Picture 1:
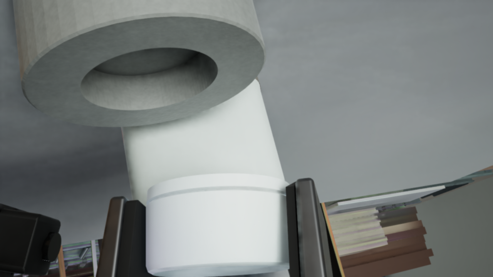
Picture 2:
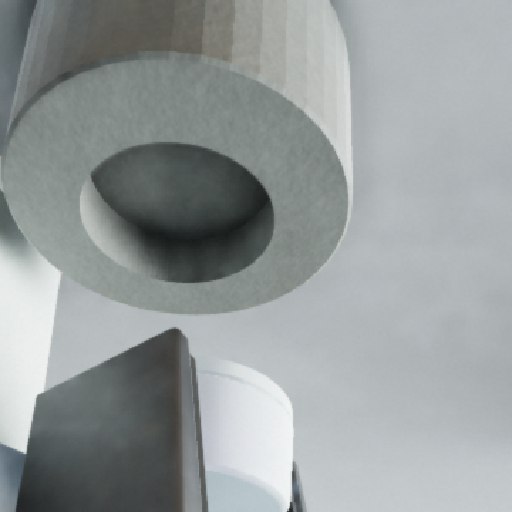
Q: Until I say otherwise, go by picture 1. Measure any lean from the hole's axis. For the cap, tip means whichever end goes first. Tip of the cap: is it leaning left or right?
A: Right.
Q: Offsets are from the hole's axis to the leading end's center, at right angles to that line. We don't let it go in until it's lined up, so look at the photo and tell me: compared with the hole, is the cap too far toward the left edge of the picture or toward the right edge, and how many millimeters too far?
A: Toward the right edge, 12.3 mm
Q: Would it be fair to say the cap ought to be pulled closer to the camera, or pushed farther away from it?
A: pushed
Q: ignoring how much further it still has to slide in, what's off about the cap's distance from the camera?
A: it's too close
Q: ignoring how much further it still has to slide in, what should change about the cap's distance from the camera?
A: make it farther
